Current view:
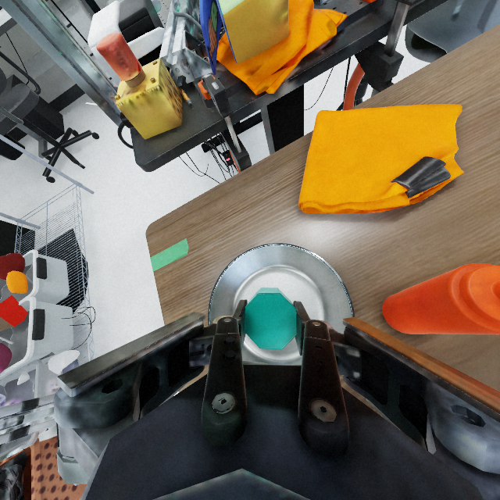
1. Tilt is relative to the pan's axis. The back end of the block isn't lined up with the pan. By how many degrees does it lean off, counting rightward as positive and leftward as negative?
+8°
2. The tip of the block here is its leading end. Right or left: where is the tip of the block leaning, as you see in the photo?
left
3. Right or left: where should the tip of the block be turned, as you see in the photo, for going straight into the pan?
right
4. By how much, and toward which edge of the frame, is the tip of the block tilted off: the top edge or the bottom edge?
14° toward the top edge
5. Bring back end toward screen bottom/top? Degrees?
Toward screen top, 14°
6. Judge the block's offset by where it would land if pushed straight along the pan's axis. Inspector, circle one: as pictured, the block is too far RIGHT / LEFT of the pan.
Left
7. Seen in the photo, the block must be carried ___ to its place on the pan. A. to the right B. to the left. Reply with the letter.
A
